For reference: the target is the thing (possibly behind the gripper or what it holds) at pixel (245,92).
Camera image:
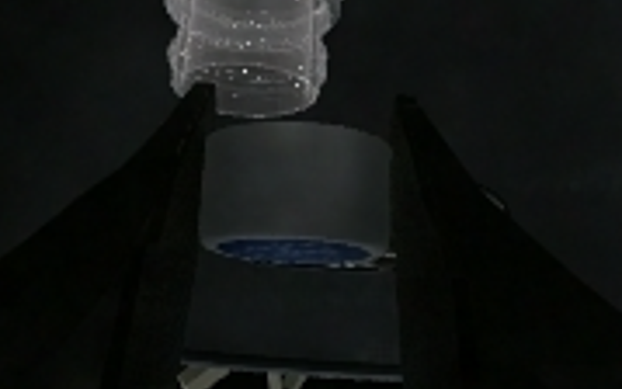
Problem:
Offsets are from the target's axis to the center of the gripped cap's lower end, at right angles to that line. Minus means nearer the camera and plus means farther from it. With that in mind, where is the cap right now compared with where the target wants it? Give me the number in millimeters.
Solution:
+3 mm

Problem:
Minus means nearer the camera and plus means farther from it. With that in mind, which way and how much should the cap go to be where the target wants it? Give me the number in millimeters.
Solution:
-3 mm

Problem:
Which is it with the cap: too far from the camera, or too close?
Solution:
Too far from the camera, 3 mm.

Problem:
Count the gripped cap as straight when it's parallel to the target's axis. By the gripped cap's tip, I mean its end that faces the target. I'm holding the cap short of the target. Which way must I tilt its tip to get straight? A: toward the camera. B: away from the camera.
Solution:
B

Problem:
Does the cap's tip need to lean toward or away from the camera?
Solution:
It needs to lean away from the camera.

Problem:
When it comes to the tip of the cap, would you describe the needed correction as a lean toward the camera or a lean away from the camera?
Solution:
Away

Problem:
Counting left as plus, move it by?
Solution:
9 mm
